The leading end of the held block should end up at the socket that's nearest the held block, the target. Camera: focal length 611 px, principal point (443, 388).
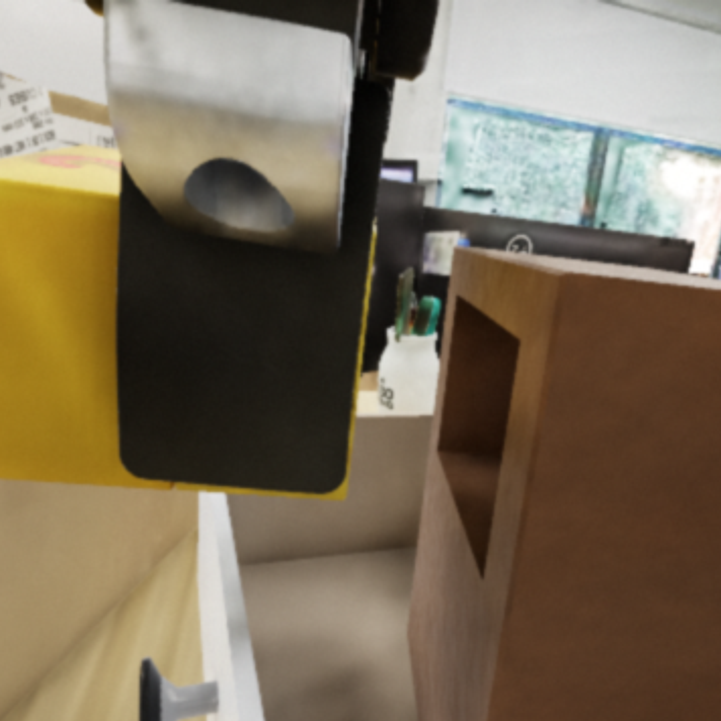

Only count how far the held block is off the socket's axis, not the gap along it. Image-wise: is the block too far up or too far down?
Too far up
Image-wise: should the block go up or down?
Down
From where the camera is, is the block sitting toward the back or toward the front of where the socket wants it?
front
